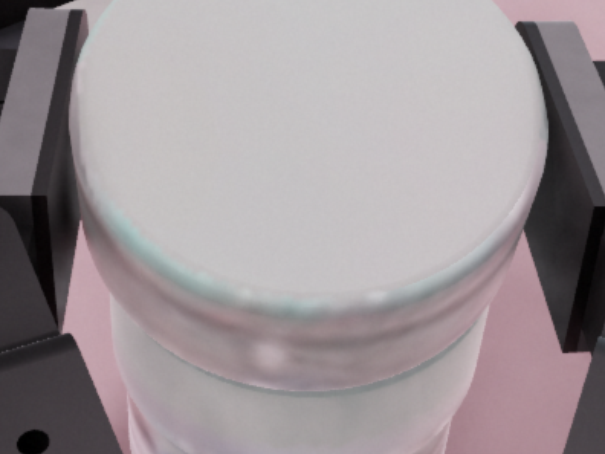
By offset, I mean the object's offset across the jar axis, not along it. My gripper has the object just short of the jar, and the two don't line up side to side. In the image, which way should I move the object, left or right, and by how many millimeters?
Right, 0.7 mm
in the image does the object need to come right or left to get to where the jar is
right
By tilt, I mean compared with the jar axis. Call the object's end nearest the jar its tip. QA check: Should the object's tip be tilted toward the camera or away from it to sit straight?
The tip should be tilted 11.9° toward the camera.
